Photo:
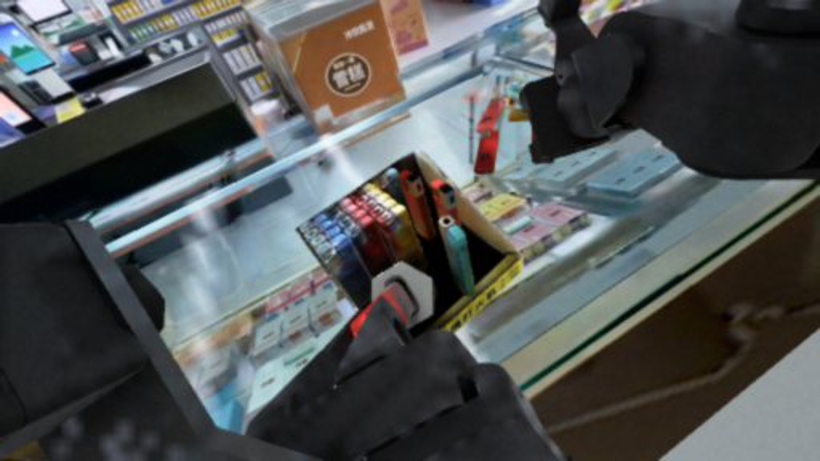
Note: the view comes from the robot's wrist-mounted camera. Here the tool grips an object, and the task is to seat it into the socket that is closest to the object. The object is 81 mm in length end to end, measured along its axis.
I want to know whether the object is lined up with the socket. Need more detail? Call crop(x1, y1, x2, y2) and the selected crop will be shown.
crop(300, 230, 470, 400)
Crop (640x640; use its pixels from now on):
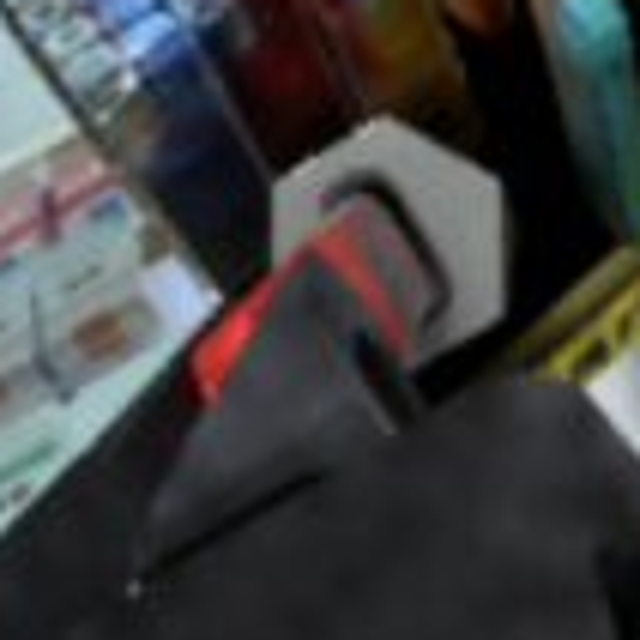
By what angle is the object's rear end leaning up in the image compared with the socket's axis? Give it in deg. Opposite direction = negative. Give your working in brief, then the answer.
Leading end at x=383, y=252
20 mm back along its center line: x=363, y=282
If it were straight, that would be at x=372, y=260
The difference has a component of 22.7 px down in the image
At about 6.25 px/mm, that's 22.7 / 6.25 = 3.6 mm
Its rear end leans asin(3.6 / 20) = 10° that way, so its leading end points up in the image
=> -10
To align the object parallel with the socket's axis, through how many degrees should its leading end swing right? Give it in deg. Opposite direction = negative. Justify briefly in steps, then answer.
Leading end at x=383, y=252
20 mm back along its center line: x=363, y=282
If it were straight, that would be at x=372, y=260
The difference has a component of 9.5 px left
At about 6.09 px/mm, that's 9.5 / 6.09 = 1.6 mm
Its rear end leans asin(1.6 / 20) = 5° that way, so its leading end points right
=> -5
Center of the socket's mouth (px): x=386, y=249
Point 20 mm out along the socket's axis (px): x=375, y=256
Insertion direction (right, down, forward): [0.07, 0.14, 0.99]
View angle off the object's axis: 17 degrees
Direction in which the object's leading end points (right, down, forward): [0.14, -0.04, 0.99]
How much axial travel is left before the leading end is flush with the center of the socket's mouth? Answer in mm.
Unclear when looking along the axis: about 0 to 11 mm. A look from the side would settle it.
